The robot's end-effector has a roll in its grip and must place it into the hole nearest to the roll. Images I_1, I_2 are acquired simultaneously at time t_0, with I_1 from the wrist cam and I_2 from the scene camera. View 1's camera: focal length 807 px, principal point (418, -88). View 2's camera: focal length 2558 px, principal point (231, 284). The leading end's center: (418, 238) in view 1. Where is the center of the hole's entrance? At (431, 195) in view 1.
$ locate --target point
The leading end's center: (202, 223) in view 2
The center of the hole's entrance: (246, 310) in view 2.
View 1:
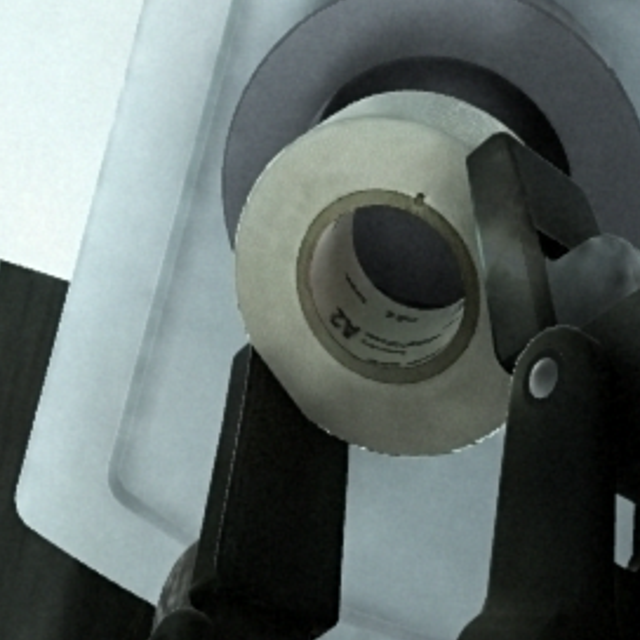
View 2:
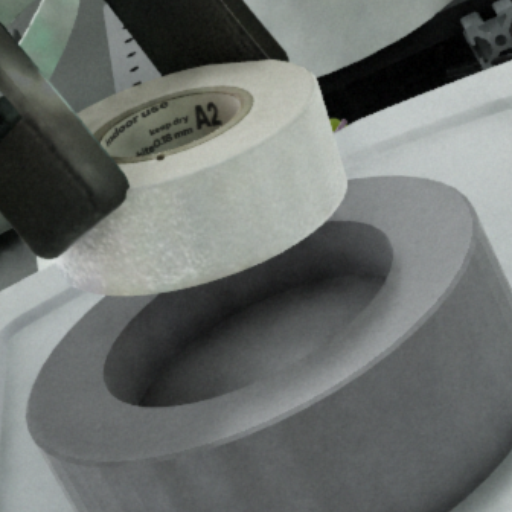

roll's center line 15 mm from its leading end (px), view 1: (394, 273)
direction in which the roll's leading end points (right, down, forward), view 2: [0.29, 0.87, 0.39]
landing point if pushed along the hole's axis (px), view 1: (430, 200)
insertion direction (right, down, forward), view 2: [0.42, 0.82, 0.39]
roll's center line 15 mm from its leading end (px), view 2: (177, 148)
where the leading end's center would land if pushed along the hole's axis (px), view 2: (246, 308)
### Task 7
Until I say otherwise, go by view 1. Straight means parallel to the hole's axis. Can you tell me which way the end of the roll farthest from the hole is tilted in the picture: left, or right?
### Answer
Left
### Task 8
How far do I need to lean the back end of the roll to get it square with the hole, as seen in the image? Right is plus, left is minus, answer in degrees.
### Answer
8°
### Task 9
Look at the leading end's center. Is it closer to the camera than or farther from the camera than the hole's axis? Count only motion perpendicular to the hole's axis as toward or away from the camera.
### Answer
farther
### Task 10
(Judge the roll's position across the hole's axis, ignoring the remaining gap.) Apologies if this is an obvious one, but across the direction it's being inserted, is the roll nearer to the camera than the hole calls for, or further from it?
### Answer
further
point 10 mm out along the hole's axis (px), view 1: (425, 214)
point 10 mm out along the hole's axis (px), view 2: (223, 265)
